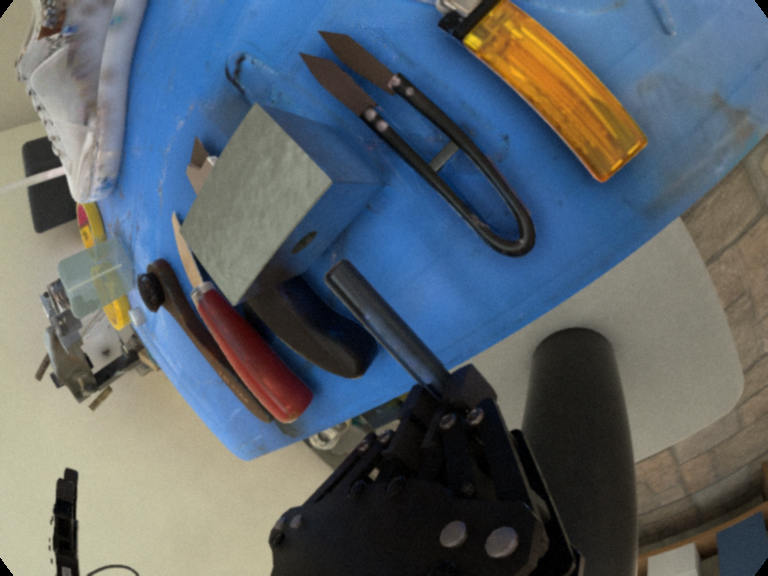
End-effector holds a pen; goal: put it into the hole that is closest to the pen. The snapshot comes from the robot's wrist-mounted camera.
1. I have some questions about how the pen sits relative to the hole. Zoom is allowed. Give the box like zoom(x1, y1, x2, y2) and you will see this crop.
zoom(220, 170, 440, 390)
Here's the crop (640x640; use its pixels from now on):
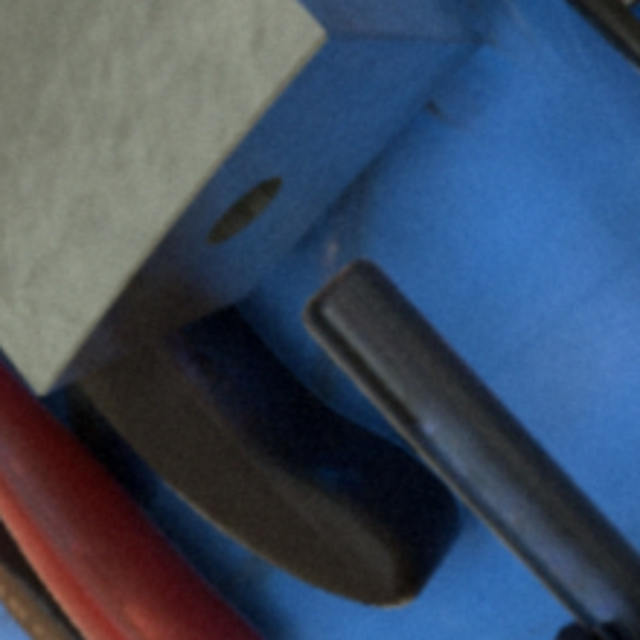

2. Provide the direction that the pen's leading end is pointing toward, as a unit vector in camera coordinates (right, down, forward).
[-0.66, -0.74, -0.14]

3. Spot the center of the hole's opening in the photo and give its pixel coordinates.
(245, 211)

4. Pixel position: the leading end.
(329, 280)

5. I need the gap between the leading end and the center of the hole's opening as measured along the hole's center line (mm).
14

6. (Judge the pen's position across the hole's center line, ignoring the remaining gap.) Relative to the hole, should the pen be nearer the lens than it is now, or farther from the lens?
Farther

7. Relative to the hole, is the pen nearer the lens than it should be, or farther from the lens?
Nearer

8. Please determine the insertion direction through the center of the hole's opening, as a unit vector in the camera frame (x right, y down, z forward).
[-0.67, -0.74, -0.02]

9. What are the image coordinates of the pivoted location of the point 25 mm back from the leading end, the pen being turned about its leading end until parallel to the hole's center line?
(482, 451)

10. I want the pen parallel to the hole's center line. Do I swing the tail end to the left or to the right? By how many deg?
0°

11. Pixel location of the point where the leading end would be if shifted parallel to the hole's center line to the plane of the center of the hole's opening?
(247, 187)

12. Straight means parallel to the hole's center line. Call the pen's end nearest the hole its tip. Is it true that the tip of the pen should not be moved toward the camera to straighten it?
Yes

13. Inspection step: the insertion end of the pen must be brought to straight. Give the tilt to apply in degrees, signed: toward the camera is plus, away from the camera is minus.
-7°
